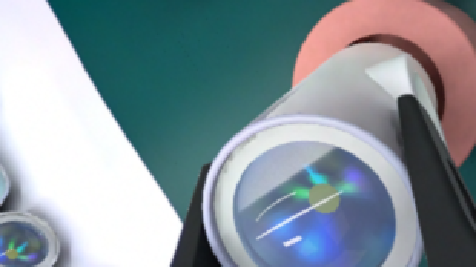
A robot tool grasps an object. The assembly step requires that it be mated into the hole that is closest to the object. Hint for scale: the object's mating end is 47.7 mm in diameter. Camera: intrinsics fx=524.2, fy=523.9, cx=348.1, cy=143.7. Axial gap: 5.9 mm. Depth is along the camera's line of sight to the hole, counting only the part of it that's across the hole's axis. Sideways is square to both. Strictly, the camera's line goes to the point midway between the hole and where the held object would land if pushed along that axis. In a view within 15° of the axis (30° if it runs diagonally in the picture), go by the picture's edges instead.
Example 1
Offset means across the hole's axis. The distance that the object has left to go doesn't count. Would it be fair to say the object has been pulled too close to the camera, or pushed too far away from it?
pushed
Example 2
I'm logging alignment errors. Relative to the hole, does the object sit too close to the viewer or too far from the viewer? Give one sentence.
It sits too far from the viewer.
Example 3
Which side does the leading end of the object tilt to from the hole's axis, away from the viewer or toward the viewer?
Away
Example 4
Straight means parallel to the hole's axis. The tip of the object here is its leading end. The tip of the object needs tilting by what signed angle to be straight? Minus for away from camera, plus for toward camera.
+8°
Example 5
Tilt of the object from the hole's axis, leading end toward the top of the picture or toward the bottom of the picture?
Up
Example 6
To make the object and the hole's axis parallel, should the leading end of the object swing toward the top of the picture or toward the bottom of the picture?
Down
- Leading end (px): (372, 105)
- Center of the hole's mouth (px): (382, 98)
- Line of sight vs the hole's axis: 20°
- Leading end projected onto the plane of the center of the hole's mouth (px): (377, 103)
